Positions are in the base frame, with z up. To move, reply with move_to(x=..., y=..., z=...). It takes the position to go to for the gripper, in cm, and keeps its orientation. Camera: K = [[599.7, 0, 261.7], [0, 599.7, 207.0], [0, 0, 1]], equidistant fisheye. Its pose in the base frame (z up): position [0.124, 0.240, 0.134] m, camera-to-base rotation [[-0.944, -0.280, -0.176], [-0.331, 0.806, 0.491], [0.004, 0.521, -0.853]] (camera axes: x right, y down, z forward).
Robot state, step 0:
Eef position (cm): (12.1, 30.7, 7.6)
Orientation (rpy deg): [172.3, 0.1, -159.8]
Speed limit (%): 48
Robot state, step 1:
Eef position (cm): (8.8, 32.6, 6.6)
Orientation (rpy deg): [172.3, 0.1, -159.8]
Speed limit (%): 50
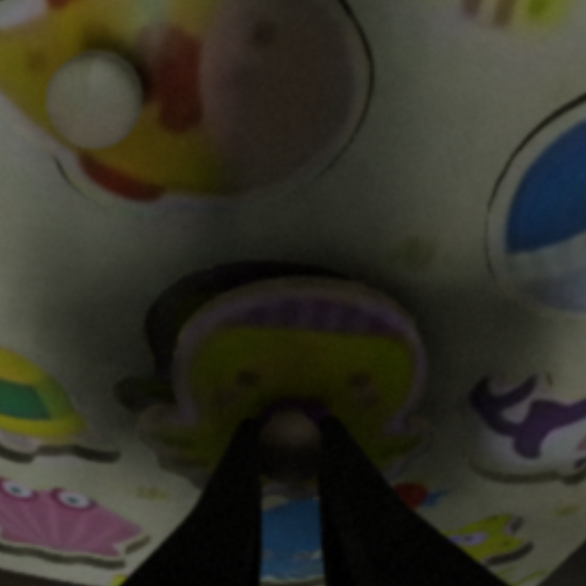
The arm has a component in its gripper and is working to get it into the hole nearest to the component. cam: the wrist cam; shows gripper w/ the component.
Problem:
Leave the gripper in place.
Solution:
move_to(x=8.8, y=32.6, z=6.6)

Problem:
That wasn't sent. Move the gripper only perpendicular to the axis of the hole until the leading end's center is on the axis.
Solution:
move_to(x=9.3, y=32.8, z=6.6)

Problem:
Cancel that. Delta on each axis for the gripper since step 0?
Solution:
(-3.3, 1.9, -1.0)
